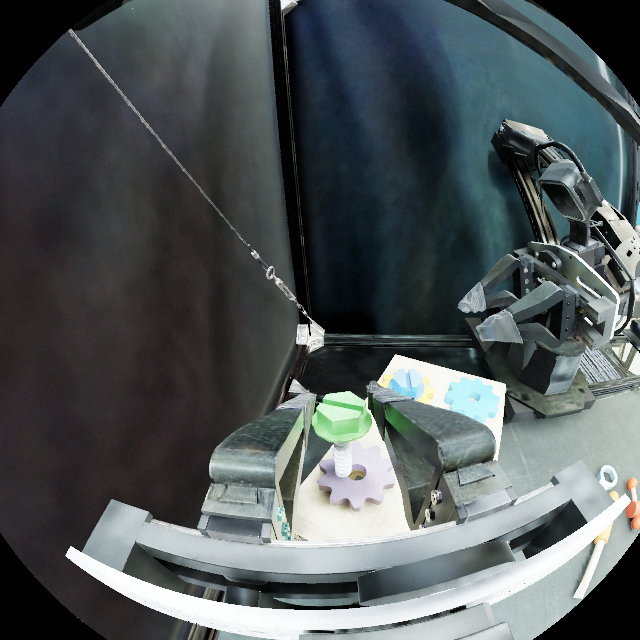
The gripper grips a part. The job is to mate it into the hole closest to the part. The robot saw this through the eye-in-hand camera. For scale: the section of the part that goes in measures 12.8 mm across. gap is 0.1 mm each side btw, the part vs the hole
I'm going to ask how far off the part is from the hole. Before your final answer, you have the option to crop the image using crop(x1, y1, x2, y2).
crop(280, 410, 380, 510)
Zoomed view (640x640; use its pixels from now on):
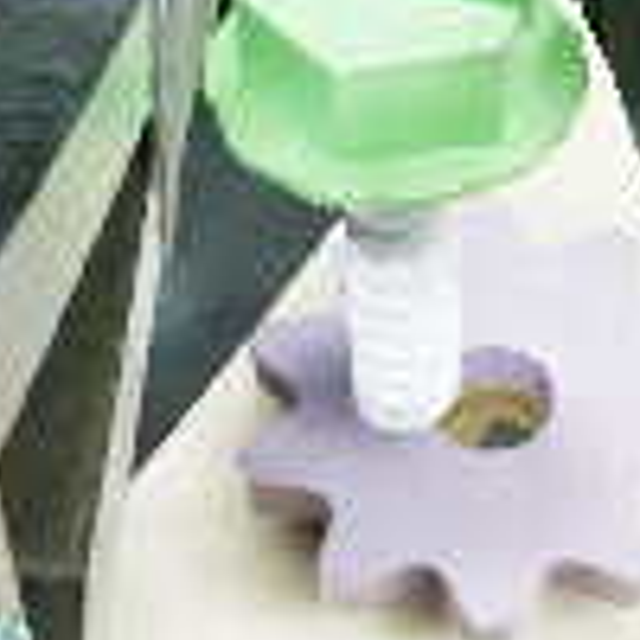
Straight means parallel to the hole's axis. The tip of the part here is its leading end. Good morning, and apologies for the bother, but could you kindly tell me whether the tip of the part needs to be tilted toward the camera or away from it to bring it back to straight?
Away
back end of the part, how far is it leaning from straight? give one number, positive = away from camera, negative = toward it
+9°
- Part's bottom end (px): (405, 393)
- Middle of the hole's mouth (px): (491, 396)
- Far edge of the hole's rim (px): (490, 344)
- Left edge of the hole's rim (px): (427, 398)
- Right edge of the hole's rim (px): (554, 395)
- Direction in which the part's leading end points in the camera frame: [0.07, 0.94, 0.34]
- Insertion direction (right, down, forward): [0.08, 0.87, 0.49]
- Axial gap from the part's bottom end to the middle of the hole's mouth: 1 mm
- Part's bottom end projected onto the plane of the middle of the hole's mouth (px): (405, 399)
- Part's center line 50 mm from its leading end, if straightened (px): (394, 121)
